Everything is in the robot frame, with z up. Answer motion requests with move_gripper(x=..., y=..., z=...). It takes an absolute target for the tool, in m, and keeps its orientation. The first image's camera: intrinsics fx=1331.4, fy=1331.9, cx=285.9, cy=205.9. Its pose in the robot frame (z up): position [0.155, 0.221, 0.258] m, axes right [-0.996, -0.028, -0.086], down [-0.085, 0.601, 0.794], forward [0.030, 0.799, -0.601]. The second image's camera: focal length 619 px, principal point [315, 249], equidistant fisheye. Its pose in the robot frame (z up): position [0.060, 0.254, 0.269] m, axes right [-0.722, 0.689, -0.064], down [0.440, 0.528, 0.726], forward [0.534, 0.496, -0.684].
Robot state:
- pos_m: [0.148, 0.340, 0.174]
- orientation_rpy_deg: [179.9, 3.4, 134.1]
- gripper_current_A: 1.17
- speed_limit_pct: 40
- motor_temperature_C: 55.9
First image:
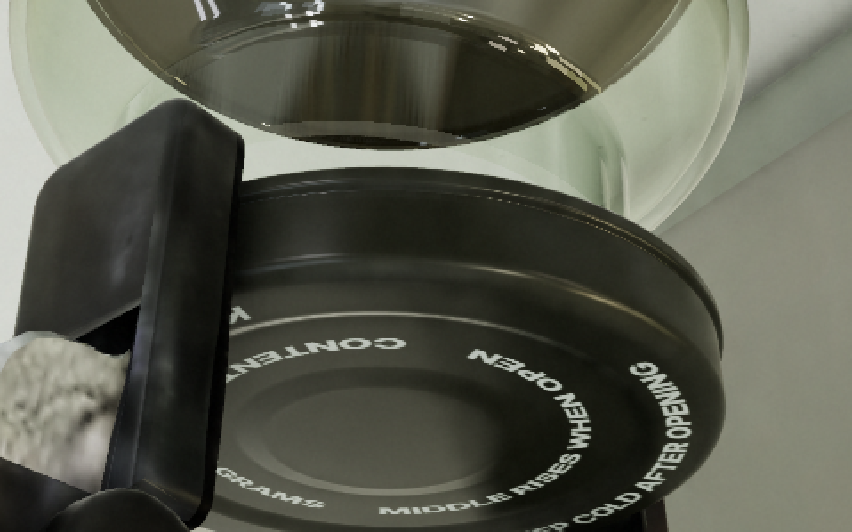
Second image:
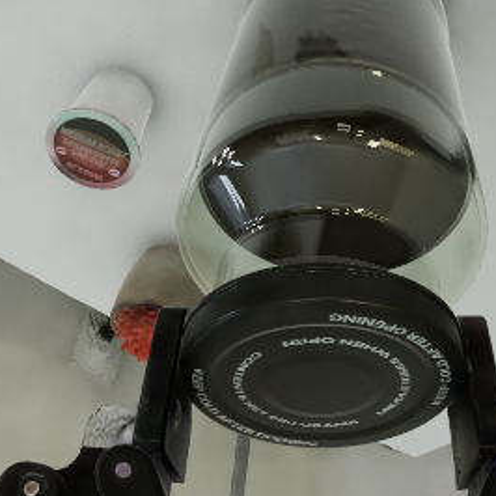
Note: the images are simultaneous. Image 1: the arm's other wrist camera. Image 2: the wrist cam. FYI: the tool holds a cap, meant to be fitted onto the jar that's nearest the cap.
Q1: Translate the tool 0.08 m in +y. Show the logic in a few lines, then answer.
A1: Now at [0.148, 0.340, 0.174]
Move by [0.000, 0.080, 0.000]
x: 0.148 + 0.000 = 0.148
y: 0.340 + 0.080 = 0.420
z: 0.174 + 0.000 = 0.174
Final answer: move_gripper(x=0.148, y=0.420, z=0.174)
